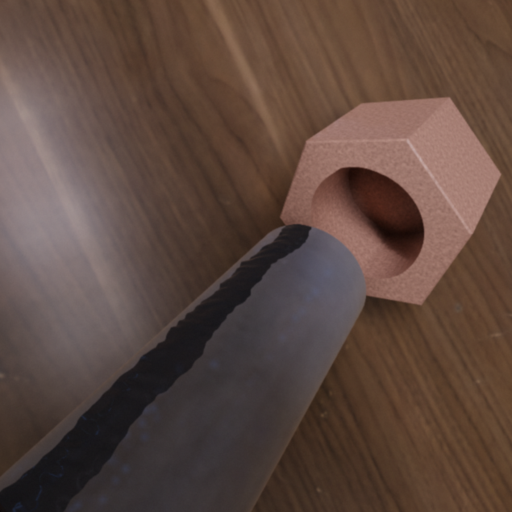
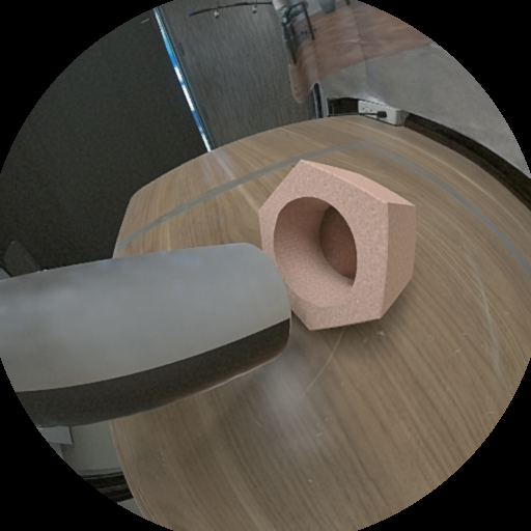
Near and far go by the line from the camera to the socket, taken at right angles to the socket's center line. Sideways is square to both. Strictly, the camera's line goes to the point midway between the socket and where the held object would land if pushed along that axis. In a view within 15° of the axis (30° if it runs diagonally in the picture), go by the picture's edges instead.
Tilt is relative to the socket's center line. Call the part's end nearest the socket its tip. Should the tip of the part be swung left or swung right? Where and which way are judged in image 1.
It should be swung right.

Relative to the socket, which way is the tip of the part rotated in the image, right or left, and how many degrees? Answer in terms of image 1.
Left, 2 degrees

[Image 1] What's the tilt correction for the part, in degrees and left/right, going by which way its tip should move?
2° right

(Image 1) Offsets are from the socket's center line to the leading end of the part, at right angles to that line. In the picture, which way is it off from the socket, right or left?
left

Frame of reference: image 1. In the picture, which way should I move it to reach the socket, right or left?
right

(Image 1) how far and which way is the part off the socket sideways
2.1 mm left

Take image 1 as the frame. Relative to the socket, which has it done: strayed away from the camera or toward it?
away

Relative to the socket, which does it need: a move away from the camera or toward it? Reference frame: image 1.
toward

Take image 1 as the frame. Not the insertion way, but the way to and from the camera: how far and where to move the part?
15.3 mm closer to the camera

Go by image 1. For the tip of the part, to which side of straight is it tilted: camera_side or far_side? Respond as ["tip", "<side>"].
["tip", "far_side"]

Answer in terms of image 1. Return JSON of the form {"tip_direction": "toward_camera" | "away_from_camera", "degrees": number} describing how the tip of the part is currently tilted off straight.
{"tip_direction": "away_from_camera", "degrees": 6}

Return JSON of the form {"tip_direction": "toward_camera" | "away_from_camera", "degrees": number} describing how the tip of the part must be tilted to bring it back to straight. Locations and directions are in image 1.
{"tip_direction": "toward_camera", "degrees": 6}
